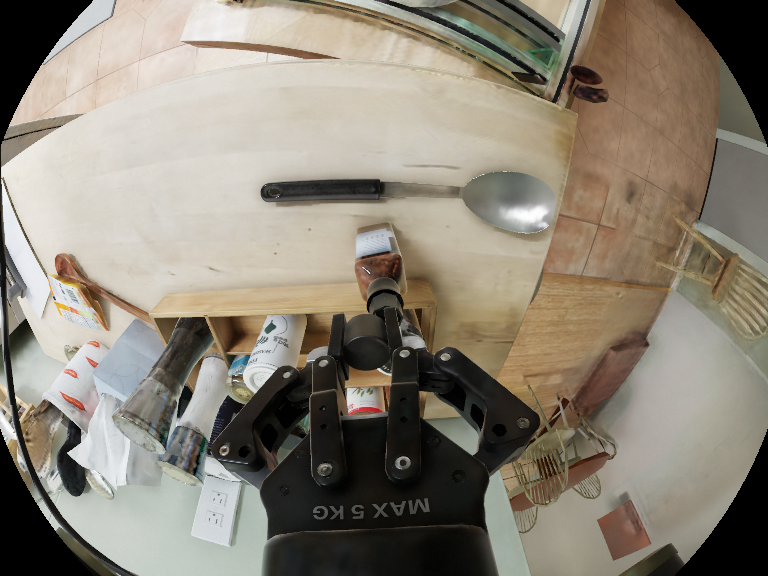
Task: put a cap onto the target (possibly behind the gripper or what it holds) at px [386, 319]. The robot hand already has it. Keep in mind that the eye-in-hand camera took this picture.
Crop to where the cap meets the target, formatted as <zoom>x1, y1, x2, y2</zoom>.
<zoom>320, 290, 440, 410</zoom>
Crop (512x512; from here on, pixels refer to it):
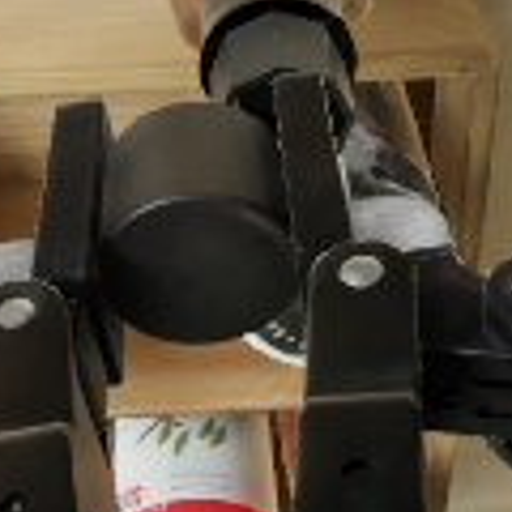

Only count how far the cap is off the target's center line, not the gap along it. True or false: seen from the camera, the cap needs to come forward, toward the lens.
False

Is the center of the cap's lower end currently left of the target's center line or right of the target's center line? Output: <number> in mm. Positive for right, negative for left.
-13.4

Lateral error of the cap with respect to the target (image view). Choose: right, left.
Left

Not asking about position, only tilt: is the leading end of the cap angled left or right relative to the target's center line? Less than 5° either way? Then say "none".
none

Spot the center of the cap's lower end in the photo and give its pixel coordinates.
[196, 176]

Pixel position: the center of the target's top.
[285, 125]

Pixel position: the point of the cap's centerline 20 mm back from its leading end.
[201, 275]

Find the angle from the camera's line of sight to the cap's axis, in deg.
39°

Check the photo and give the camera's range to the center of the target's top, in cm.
18.2 cm

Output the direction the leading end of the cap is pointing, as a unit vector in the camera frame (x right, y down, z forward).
[-0.08, -0.50, 0.86]

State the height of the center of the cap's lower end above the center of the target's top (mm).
14.2 mm

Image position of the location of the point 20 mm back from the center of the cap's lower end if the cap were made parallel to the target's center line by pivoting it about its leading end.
[200, 274]

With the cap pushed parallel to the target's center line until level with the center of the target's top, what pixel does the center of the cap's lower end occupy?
[195, 117]
